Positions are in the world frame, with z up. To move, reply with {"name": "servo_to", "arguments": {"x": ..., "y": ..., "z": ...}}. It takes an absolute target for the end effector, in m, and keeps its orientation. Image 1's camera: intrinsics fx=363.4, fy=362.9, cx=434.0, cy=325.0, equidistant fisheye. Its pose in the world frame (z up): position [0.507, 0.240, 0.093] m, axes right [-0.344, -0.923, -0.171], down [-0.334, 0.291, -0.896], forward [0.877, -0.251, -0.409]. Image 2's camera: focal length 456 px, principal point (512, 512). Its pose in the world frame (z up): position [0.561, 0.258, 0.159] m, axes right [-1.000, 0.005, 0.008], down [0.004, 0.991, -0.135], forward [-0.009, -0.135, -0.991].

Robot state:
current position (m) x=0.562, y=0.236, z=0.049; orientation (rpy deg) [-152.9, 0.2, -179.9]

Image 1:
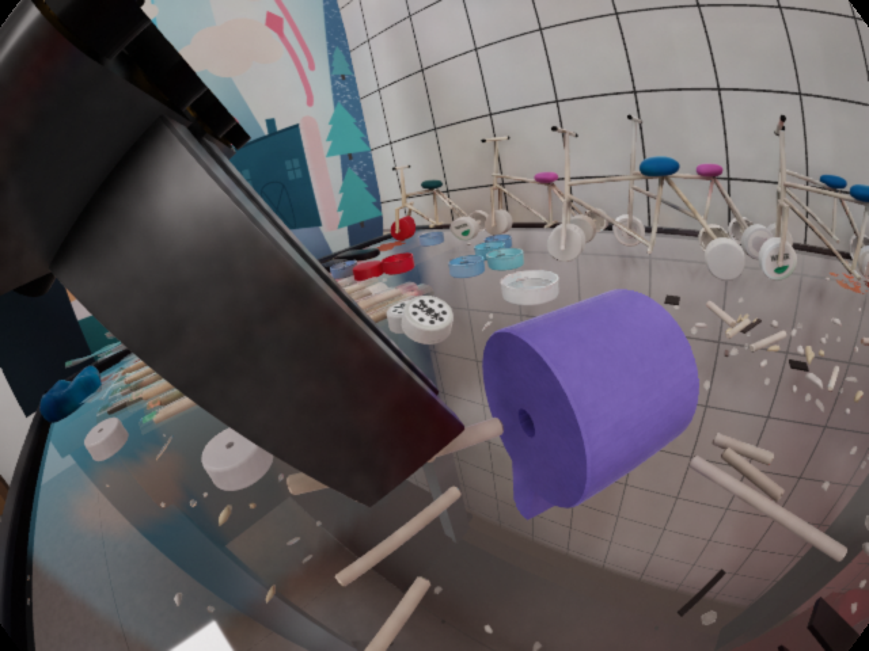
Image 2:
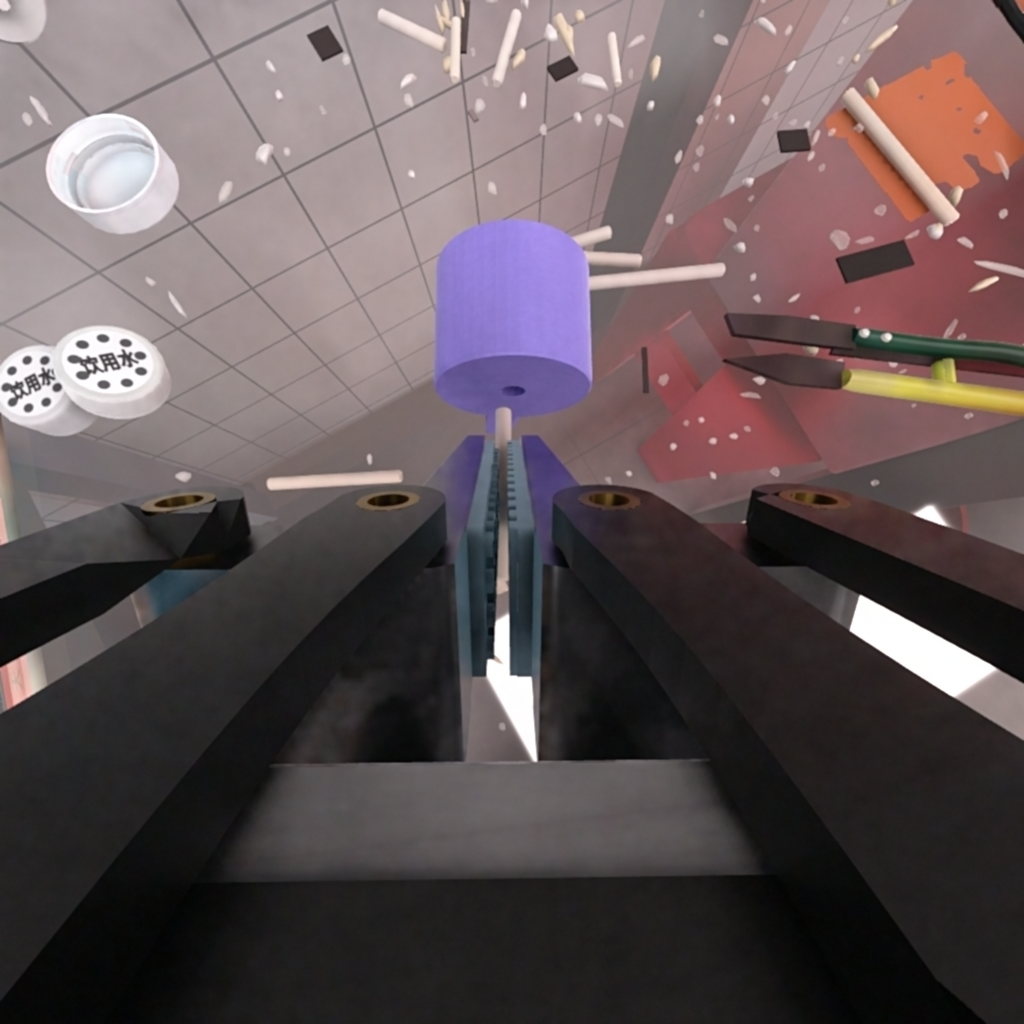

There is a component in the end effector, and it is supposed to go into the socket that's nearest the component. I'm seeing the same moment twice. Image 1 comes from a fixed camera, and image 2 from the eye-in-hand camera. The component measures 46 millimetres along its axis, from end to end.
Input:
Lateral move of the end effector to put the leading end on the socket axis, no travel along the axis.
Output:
{"name": "servo_to", "arguments": {"x": 0.559, "y": 0.236, "z": 0.049}}
